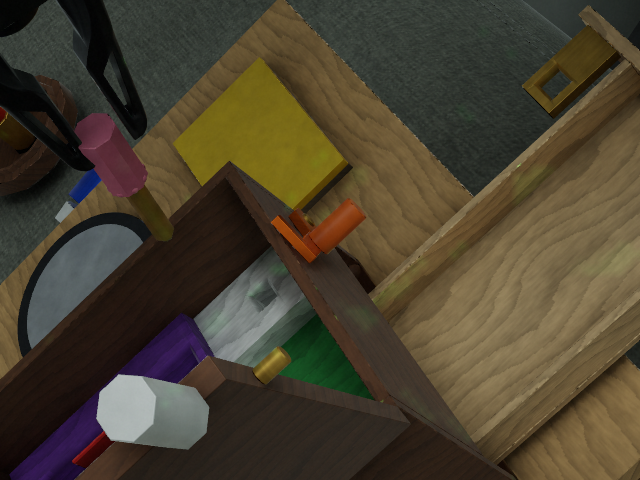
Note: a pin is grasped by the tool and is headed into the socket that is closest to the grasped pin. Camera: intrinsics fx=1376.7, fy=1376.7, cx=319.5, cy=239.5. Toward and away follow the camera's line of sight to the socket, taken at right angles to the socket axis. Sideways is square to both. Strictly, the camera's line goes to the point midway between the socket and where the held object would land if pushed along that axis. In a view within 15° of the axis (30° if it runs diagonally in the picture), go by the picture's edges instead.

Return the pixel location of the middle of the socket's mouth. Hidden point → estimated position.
[262, 295]
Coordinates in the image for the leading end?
[167, 236]
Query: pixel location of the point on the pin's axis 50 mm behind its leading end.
[96, 134]
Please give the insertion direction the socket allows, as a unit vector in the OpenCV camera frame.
[0.53, 0.41, 0.74]
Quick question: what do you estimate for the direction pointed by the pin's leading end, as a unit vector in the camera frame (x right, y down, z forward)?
[0.27, 0.51, 0.81]
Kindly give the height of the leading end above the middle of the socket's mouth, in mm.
52.7 mm
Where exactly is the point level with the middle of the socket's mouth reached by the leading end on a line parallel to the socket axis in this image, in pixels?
[271, 306]
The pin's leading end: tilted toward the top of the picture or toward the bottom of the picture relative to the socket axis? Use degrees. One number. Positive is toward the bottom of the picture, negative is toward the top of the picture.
13
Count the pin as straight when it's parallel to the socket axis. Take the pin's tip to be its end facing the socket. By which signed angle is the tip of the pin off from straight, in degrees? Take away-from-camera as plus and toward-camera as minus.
+10°
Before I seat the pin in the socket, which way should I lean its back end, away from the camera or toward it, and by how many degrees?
Away from the camera, by 10 degrees.
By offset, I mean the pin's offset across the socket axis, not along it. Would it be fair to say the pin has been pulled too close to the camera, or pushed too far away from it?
pulled
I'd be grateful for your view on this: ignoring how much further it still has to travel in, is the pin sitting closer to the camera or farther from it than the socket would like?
closer
